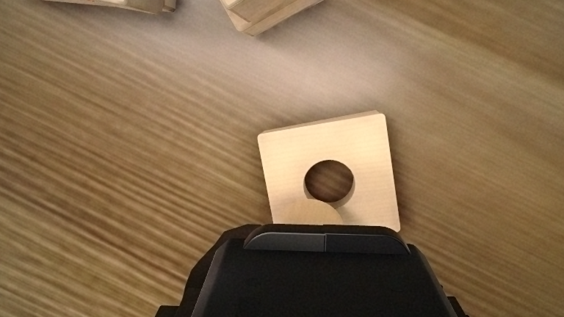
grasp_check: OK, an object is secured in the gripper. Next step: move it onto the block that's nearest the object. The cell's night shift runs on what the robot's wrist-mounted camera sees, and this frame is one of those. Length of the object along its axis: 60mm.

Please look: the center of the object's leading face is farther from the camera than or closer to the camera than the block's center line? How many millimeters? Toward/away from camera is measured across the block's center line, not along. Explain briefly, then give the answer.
Leading end at [309, 233], block at [329, 183]
Gap along the axis ≈ 10.6 mm
Pushed straight on, it lands at [310, 224]
Its miss has a component of 41.0 px farther from the camera
Scale that way ≈ 2.71 px/mm
Offset = 41.0 / 2.71 = 15.1 mm
Answer: farther, 15.1 mm
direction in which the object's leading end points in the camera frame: [0.04, -0.18, 0.98]
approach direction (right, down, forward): [0.08, -0.17, 0.98]
